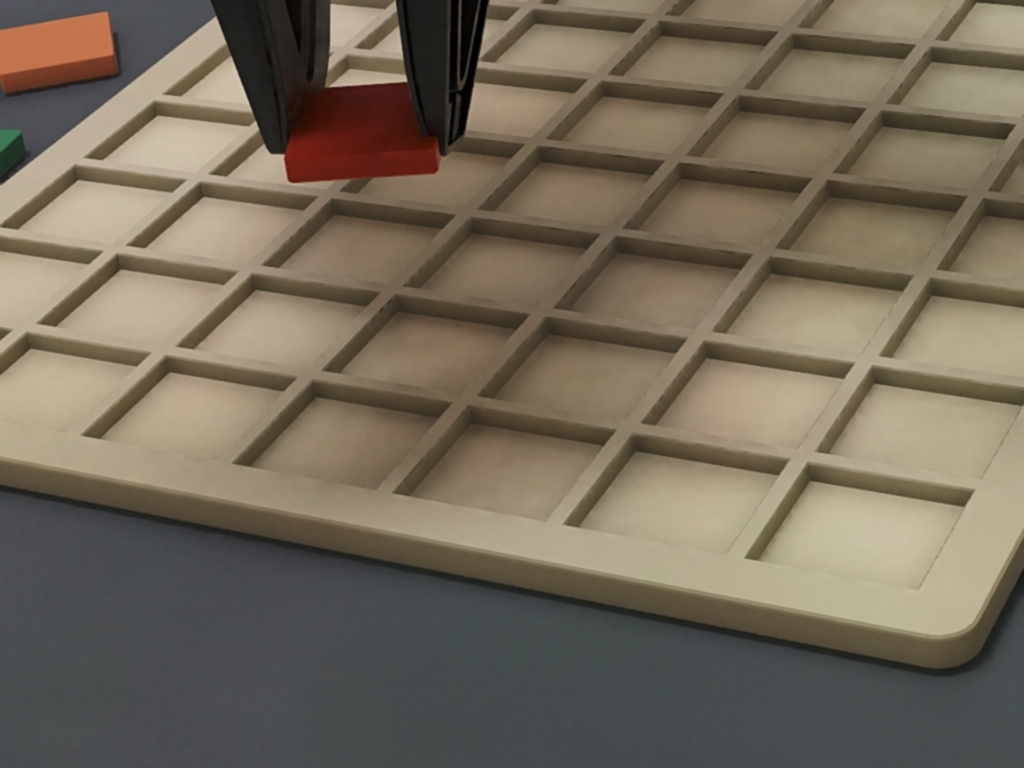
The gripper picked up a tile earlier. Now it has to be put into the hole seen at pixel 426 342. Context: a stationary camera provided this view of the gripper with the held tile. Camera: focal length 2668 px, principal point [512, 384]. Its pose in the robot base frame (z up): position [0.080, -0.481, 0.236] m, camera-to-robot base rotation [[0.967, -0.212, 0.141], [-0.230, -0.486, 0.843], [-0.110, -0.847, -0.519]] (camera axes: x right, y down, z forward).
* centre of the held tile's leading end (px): [371, 143]
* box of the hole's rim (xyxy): [322, 294, 529, 393]
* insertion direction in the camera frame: [0.11, 0.85, 0.52]
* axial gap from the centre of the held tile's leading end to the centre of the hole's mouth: 33.7 mm
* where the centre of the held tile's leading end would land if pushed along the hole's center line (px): [397, 315]
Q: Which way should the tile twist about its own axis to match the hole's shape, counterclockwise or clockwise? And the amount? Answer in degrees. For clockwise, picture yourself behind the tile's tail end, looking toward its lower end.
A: clockwise, 22 deg
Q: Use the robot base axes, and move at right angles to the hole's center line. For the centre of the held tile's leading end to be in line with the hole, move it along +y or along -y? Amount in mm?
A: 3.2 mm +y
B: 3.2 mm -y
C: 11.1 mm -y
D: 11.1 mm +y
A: C
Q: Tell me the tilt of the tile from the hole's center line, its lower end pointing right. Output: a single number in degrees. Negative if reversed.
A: 0
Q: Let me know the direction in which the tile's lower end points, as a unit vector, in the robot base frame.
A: [0.01, 0.03, -1.00]
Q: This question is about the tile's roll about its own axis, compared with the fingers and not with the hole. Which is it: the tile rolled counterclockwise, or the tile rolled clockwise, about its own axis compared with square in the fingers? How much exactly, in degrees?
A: counterclockwise, 7 deg
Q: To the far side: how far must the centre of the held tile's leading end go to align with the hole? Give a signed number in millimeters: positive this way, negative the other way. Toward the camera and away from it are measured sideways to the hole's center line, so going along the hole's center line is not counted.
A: -10.6
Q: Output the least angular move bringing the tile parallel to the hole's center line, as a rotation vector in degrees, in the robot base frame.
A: [-1, 0, 0]
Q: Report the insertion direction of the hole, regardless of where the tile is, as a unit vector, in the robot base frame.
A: [0.00, 0.00, -1.00]
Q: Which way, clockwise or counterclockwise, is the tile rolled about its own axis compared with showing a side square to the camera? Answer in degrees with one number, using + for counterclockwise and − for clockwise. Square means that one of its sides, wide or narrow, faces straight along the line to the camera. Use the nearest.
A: -11
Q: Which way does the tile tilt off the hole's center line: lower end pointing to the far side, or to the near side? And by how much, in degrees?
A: far side, 1 deg
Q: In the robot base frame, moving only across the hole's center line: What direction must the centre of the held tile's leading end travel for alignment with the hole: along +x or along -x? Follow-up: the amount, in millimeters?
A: +x, 2.9 mm
